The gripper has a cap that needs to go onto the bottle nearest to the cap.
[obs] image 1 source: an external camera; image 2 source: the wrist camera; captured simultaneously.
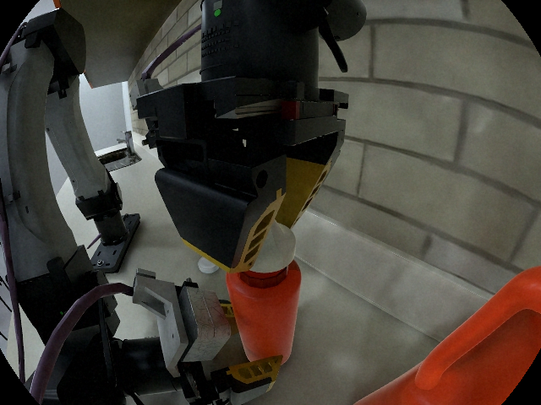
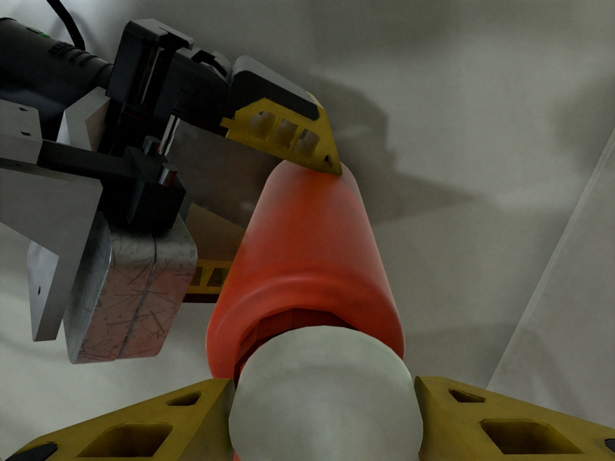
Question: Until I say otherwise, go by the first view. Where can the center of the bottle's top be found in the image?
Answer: (262, 260)
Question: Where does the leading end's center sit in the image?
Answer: (265, 252)
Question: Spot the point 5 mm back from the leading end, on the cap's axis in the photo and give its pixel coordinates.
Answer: (265, 246)
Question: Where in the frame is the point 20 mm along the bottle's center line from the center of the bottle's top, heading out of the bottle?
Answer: (261, 236)
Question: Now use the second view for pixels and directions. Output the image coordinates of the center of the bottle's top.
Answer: (303, 389)
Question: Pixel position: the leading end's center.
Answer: (325, 394)
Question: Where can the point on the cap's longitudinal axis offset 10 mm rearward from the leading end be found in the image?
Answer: (324, 430)
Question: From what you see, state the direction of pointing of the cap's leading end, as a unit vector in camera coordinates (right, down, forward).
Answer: [0.05, -0.39, 0.92]
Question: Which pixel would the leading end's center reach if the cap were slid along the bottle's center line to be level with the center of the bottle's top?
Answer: (324, 384)
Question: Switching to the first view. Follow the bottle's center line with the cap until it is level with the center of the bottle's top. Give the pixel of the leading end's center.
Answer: (265, 255)
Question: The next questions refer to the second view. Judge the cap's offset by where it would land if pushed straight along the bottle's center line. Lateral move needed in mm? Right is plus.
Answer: -5.2 mm
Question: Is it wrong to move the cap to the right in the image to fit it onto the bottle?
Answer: Yes
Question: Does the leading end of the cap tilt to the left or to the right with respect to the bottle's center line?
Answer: Right
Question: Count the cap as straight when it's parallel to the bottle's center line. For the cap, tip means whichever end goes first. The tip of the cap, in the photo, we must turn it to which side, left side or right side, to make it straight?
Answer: left
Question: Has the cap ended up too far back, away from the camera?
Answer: No
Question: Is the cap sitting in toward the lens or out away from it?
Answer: in
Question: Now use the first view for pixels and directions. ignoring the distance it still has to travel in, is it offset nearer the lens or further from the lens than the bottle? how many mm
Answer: further from the lens, 5.0 mm
